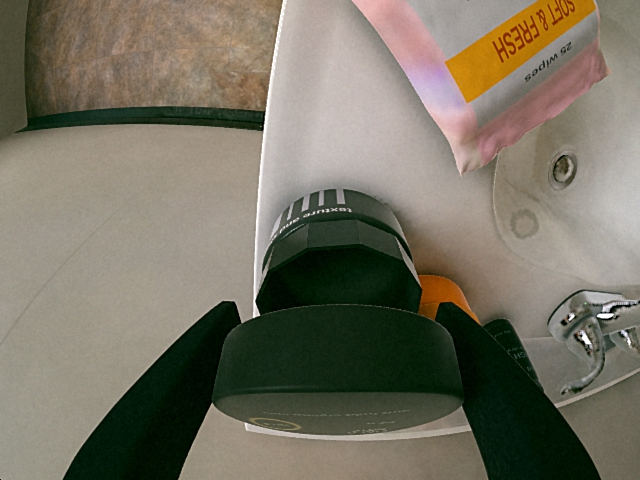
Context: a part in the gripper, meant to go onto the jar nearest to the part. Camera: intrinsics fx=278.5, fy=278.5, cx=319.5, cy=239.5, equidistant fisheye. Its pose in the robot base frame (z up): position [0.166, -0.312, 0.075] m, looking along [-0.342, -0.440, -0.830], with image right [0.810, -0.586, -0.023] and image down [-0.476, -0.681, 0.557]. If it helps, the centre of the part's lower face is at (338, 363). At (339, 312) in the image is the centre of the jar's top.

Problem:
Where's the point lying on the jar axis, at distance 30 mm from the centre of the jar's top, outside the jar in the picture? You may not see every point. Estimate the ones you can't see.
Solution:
(341, 380)

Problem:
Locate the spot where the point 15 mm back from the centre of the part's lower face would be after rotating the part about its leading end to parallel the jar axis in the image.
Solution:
(339, 405)

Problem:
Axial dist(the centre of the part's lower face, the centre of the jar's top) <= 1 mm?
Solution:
no

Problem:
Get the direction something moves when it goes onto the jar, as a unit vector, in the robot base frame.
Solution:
[0.00, 0.00, -1.00]

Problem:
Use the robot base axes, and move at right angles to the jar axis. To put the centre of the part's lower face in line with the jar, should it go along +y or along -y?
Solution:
-y

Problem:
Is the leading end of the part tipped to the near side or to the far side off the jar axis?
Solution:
near side

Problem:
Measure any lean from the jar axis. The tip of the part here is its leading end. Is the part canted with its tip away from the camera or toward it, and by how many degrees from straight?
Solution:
Tip toward the camera, 9°

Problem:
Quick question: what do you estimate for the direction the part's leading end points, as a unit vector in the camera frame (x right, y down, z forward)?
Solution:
[0.03, -0.68, 0.73]

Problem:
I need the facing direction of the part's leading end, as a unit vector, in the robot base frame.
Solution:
[0.10, 0.12, -0.99]

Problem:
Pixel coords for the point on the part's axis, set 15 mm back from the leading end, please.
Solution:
(338, 408)

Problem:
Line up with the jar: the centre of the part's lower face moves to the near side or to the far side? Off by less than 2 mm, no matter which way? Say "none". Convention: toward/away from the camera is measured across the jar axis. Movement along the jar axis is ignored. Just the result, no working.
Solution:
far side

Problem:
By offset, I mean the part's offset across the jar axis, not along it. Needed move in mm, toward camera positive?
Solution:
-3 mm

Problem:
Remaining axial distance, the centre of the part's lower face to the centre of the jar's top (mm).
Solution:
25 mm

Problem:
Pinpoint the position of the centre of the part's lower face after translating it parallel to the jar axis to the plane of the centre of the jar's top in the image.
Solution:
(336, 307)

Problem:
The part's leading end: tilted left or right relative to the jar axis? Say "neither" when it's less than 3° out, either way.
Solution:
neither
